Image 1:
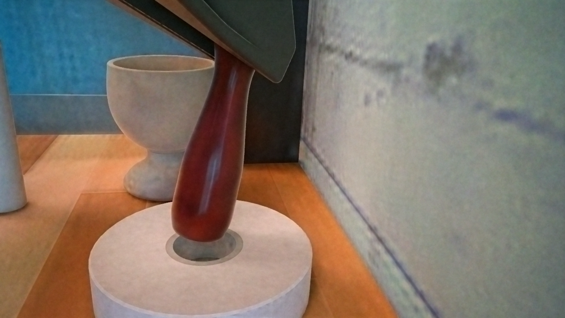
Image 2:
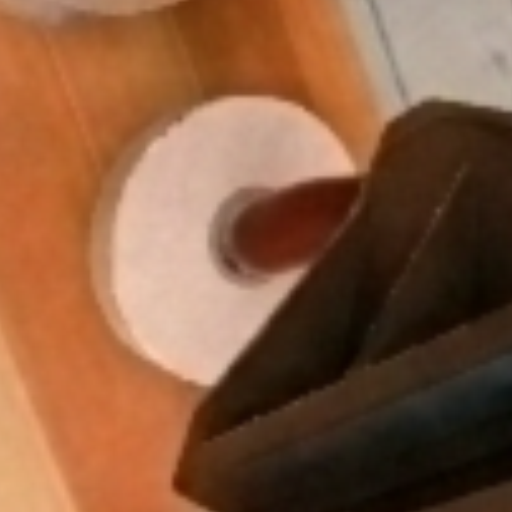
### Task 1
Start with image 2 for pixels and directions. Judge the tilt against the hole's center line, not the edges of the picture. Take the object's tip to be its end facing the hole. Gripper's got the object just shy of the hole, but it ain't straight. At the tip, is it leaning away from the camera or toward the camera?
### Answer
Toward
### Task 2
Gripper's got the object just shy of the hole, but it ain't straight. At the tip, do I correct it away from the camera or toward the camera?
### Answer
Away
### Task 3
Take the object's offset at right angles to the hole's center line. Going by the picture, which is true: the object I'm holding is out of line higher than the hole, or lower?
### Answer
lower
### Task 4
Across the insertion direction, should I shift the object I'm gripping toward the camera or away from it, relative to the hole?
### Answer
I should shift it away from the camera.
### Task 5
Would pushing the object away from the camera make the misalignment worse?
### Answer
No
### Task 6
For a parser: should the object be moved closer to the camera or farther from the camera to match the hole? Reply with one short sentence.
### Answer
It should be moved farther from the camera.
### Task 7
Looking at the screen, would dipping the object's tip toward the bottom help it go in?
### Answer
No
